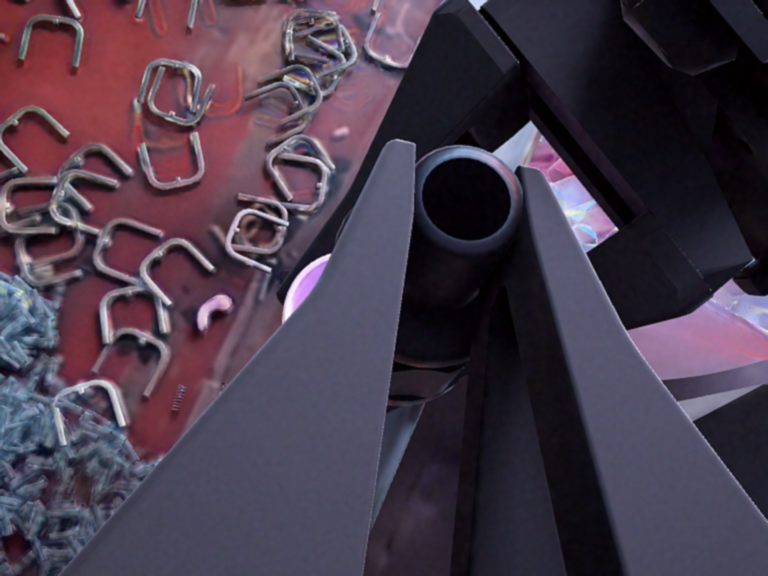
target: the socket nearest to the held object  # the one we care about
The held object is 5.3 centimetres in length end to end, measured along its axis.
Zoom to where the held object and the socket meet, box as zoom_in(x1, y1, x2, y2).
zoom_in(60, 80, 500, 520)
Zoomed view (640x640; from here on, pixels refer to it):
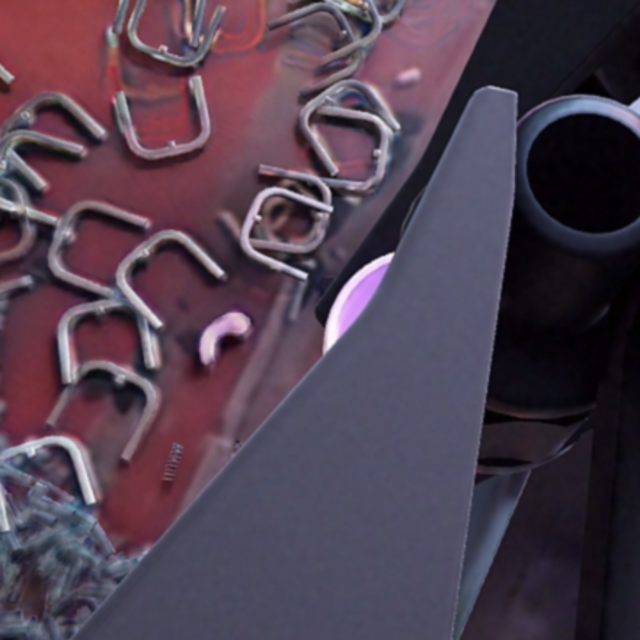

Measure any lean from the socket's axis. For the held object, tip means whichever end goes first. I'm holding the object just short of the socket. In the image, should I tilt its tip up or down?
Up

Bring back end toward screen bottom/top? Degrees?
Toward screen bottom, 6°

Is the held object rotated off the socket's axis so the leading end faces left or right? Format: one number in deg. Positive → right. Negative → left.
-1

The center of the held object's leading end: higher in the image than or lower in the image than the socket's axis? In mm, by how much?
Lower, 7.5 mm

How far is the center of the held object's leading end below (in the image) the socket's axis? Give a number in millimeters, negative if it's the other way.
7.5

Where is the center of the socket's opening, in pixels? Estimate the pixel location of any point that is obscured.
(431, 349)

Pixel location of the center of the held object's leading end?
(491, 361)

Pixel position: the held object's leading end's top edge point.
(489, 252)

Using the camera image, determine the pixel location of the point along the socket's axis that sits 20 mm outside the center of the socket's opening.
(445, 321)

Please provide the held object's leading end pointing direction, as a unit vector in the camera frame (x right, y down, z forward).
[-0.14, 0.33, 0.94]

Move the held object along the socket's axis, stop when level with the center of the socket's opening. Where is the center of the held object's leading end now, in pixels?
(458, 401)

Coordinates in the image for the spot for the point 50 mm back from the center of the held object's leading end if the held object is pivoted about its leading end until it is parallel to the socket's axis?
(579, 251)
